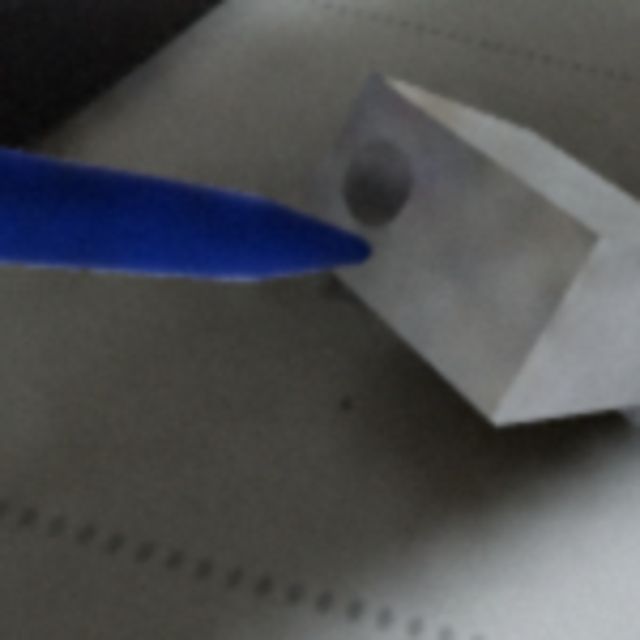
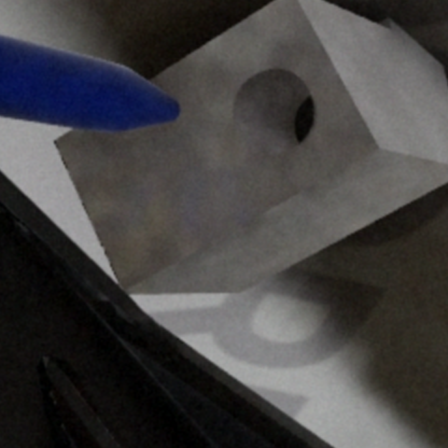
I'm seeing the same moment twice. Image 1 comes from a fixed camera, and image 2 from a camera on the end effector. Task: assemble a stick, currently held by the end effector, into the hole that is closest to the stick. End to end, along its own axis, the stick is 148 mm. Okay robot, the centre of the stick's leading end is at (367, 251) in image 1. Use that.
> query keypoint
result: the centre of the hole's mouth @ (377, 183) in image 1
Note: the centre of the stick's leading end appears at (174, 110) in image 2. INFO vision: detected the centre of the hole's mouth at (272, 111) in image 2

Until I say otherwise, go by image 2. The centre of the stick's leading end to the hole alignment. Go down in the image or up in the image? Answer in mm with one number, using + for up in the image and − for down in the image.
2.1
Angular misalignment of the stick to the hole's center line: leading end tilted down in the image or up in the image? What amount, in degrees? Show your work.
Leading end at (174, 110)
30 mm back along its center line: (7, 77)
If it were straight, that would be at (8, 75)
The difference has a component of 3.0 px down in the image
At about 12.63 px/mm, that's 3.0 / 12.63 = 0.2 mm
Its rear end leans asin(0.2 / 30) = 0° that way
Answer: 0°
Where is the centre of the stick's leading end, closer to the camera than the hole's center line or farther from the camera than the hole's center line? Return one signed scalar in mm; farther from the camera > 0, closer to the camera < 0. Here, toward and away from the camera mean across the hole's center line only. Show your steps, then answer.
Image 2: leading end at (174, 110), hole at (272, 111)
Image 1: leading end at (367, 251), hole at (377, 183)
Let g be the gap along the axis, d the offset away from image 2's camera, and s the offset downward in image 2
s ≈ 2.1 mm
In image 2 it looks 8.9 mm out along the axis: 0.38 g + 0.92 d - 0.02 s = 8.9
In image 1 it looks -0.5 mm out along the axis: 0.67 g - 0.34 d - 0.66 s = -0.5
Solving: g = 5.2 mm, d = 7.6 mm
Answer: 7.6
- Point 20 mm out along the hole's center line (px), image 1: (198, 143)
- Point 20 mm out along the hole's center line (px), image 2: (181, 89)
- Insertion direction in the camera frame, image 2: [0.58, 0.11, 0.81]
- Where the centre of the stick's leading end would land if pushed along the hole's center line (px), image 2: (197, 115)
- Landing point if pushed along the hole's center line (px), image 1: (406, 256)
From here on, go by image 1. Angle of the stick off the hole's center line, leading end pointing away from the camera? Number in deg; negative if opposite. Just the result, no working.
0
